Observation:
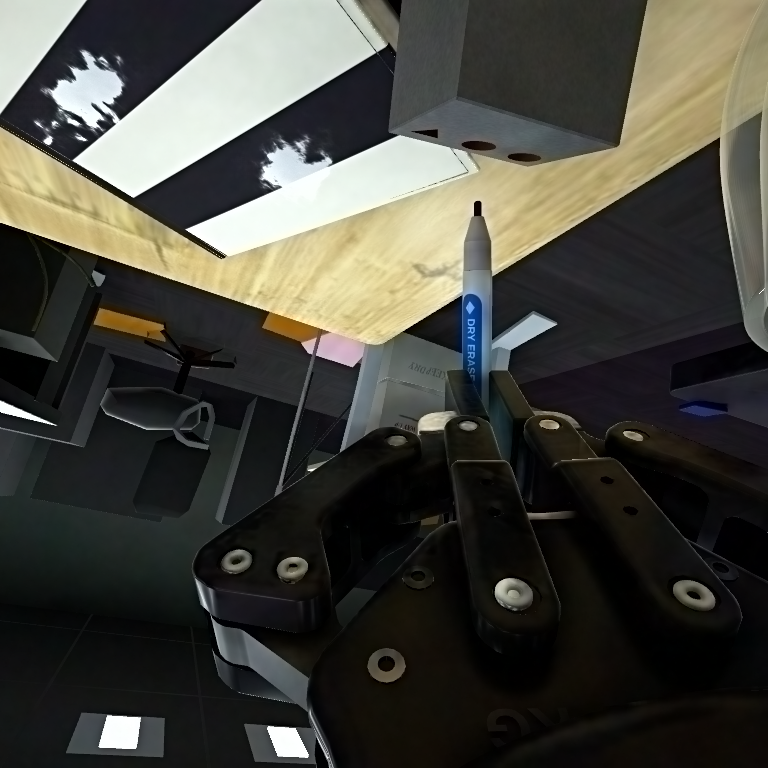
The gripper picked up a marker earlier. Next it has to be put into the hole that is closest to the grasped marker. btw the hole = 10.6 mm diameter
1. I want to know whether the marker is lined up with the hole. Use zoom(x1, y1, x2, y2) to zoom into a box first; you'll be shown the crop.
zoom(380, 120, 640, 380)
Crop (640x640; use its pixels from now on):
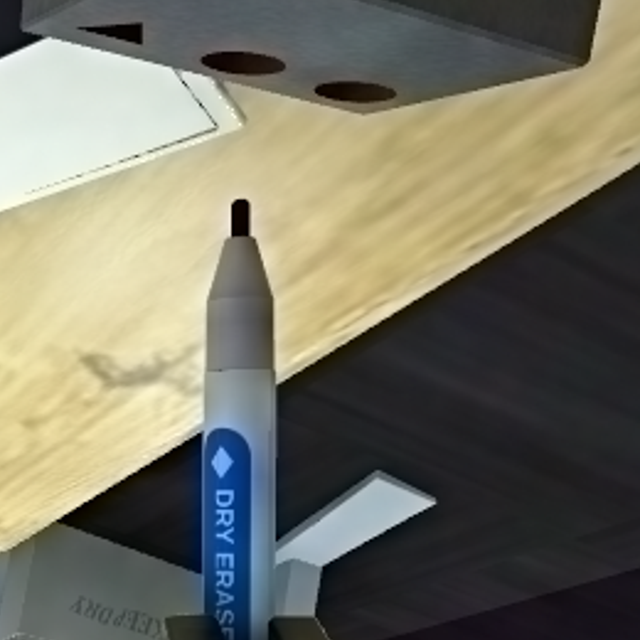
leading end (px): (240, 199)
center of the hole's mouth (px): (243, 63)
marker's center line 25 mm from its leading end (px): (240, 395)
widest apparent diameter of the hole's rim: 85 px
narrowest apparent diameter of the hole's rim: 23 px
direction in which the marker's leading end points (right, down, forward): [-0.02, -0.99, -0.12]
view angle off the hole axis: 76 degrees
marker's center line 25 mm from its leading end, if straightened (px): (212, 394)
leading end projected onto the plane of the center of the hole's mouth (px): (259, 69)
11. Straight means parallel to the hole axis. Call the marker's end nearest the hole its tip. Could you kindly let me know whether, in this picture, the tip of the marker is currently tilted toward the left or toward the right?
The tip is tilted toward the left.
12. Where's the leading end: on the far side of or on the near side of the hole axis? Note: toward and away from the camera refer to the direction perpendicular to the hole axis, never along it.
far side
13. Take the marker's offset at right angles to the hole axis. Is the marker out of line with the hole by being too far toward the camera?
No
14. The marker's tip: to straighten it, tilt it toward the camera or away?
Toward, by 4°.
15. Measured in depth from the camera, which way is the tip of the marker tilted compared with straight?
Away from the camera
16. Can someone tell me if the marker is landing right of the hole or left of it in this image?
It's landing right of it.
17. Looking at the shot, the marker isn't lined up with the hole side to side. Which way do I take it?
Left
